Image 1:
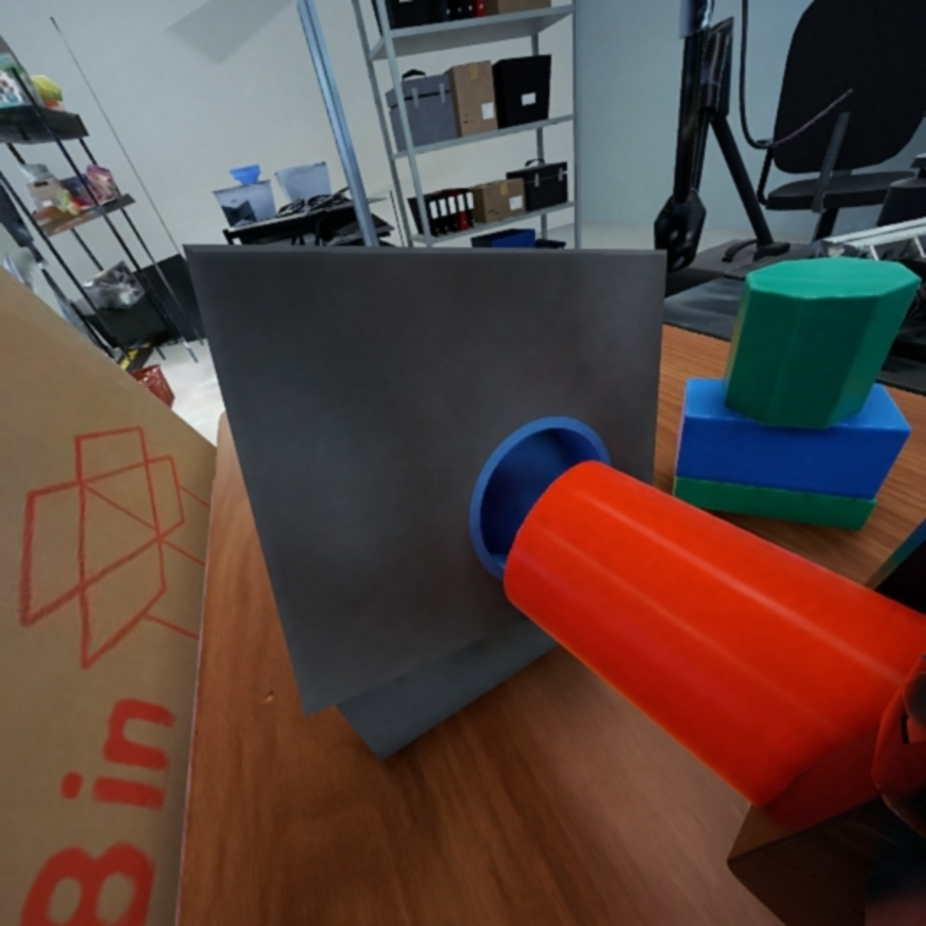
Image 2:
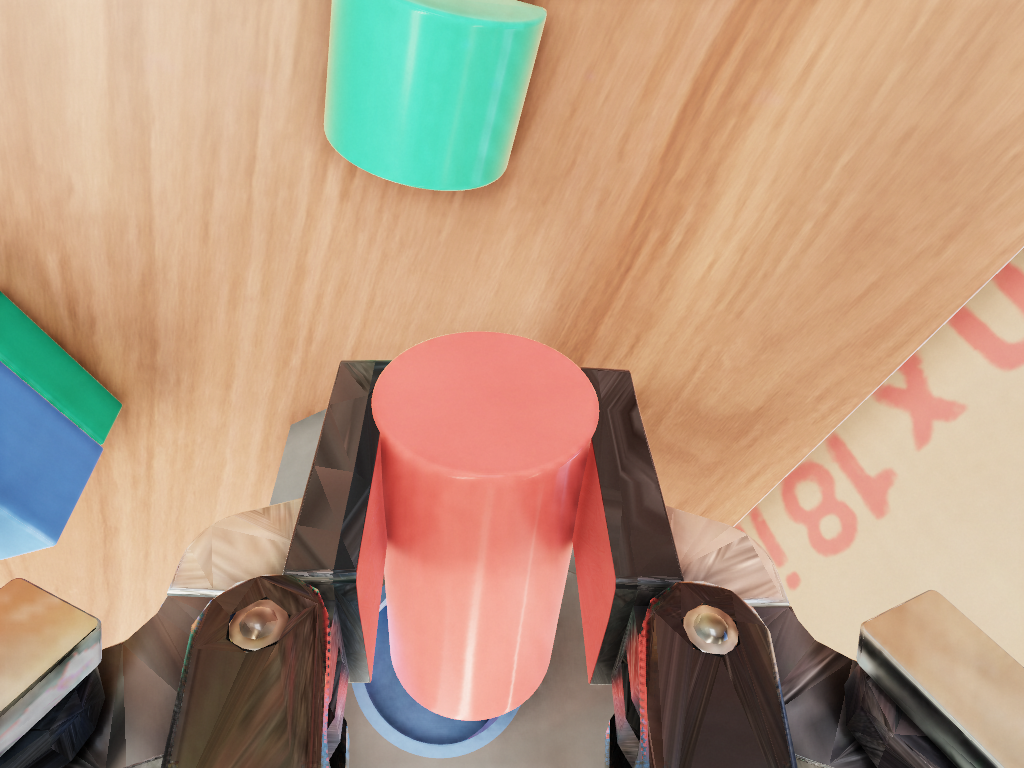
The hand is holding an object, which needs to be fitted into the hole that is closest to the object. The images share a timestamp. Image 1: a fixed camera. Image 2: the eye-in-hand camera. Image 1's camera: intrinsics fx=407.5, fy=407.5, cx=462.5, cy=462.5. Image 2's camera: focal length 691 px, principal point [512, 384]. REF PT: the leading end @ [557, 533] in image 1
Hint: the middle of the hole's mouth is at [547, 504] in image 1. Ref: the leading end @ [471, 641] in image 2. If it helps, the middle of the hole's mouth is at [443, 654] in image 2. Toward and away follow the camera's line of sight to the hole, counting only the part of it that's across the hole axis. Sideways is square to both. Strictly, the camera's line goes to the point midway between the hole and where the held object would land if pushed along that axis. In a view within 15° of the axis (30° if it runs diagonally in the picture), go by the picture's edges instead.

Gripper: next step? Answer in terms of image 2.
Swing the object's rear end 10.2° to the right and 19.3° toward the bottom of the picture, pivoting on its leading end. Shift the object 4.0 mm to the left and 1.2 mm toward the bottom of the picture. Then guide it straight in.
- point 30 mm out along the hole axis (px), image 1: [686, 574]
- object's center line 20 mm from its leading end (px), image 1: [664, 601]
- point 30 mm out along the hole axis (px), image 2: [476, 620]
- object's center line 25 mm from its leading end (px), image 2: [476, 560]
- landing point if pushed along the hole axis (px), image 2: [463, 649]
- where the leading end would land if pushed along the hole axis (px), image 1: [533, 519]
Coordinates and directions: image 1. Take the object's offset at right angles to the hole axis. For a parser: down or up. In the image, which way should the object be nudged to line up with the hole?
up
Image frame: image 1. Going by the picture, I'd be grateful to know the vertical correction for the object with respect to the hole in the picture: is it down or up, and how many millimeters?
Up, 4.0 mm
